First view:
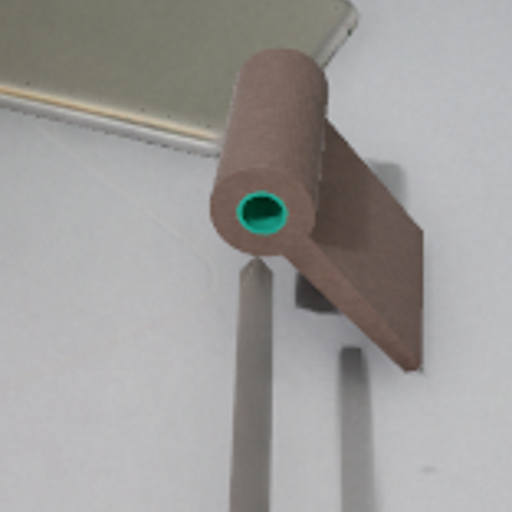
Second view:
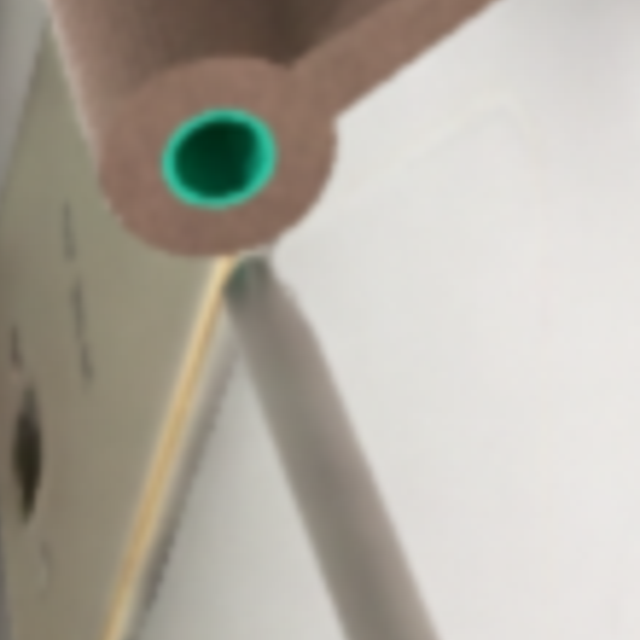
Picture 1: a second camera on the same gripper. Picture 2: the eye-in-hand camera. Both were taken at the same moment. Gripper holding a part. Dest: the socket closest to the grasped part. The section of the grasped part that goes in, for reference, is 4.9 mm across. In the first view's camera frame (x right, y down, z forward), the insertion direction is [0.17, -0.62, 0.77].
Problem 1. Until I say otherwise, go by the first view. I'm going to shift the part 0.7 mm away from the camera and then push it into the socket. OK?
Not yet. Swing the part's tail end 5° left, pivoting on its leading end. Then make that move, and slide it straight in.
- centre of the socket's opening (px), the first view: [262, 213]
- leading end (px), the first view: [256, 256]
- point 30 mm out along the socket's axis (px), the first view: [241, 336]
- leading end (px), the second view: [245, 260]
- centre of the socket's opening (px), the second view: [219, 158]
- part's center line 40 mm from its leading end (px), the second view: [385, 622]
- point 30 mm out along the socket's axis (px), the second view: [312, 432]
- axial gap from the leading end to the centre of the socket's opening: 12.3 mm
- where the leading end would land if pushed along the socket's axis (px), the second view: [210, 154]
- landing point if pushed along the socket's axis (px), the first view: [264, 209]
